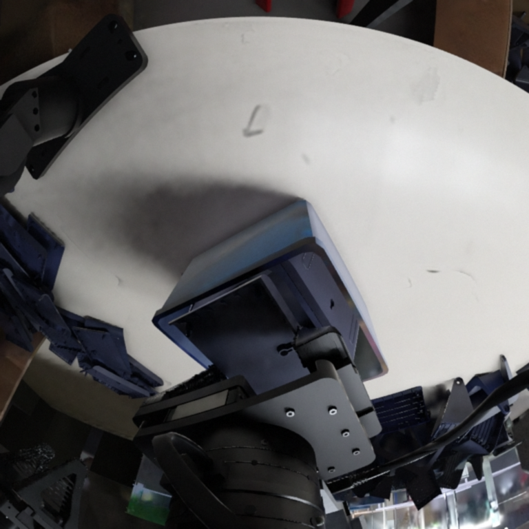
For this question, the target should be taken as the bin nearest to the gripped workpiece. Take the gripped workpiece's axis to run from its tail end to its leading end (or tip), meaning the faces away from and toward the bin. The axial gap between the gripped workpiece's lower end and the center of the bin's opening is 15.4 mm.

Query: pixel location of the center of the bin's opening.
[278, 353]
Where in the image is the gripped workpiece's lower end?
[262, 354]
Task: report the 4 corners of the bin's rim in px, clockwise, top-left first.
[154, 320], [314, 246], [385, 372], [259, 404]
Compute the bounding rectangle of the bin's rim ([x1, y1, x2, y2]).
[154, 246, 385, 404]
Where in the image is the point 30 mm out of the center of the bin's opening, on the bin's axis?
[275, 383]
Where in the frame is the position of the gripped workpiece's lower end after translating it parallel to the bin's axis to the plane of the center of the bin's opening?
[264, 339]
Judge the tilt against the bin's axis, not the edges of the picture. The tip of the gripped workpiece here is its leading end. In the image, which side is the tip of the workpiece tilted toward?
Left
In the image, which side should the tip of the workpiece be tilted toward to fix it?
Right
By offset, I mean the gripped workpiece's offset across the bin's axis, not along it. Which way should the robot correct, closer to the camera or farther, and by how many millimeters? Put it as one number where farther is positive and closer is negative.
+17.9 mm
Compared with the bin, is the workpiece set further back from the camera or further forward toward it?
Further forward
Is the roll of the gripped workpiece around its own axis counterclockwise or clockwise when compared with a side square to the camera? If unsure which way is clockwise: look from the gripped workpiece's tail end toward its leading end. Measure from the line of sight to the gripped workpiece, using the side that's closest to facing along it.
Counterclockwise
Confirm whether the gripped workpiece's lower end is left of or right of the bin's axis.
Left
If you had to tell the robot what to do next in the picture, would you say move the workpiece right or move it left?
I'd say move it right.
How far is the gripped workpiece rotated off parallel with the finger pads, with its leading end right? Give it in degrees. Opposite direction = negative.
0
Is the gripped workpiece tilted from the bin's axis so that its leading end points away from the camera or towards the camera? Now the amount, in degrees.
8 degrees away
